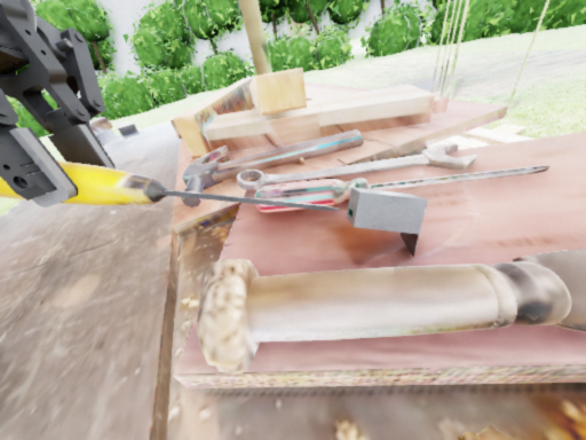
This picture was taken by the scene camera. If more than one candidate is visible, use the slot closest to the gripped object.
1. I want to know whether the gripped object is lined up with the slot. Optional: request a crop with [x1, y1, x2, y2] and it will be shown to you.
[260, 150, 380, 270]
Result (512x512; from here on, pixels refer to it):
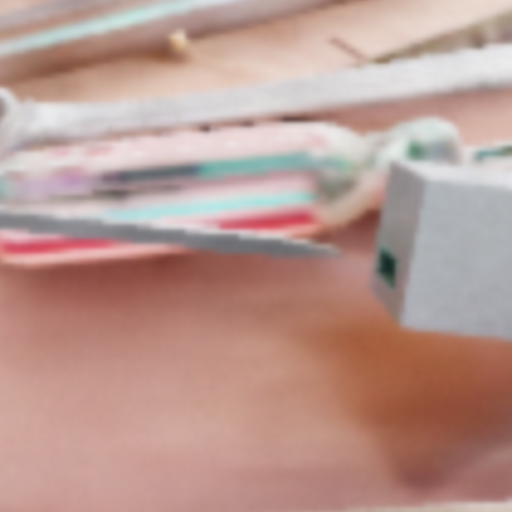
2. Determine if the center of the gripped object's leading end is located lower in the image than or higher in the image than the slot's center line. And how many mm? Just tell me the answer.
Higher, 1.5 mm
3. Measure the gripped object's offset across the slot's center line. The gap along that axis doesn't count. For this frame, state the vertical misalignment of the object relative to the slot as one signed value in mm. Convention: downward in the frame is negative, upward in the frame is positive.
+1.5 mm
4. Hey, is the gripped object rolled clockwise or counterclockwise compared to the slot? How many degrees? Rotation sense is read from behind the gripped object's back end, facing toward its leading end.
Hard to tell from this view: somewhere between 22° clockwise and 17° counterclockwise. A closer look or another angle would help.
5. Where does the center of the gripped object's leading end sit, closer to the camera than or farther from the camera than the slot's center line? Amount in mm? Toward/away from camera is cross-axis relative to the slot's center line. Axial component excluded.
Unclear from this view: somewhere between 5.0 mm closer and 7.0 mm farther. I'd look again from closer, or from another side.
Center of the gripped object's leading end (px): (337, 251)
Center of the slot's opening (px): (386, 266)
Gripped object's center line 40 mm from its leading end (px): (64, 225)
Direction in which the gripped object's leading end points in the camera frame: [1.00, 0.10, 0.00]
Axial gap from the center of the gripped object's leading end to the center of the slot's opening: 7.6 mm
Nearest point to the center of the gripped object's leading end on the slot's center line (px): (335, 261)
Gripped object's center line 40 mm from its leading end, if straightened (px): (64, 221)
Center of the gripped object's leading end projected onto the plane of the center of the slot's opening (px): (388, 256)
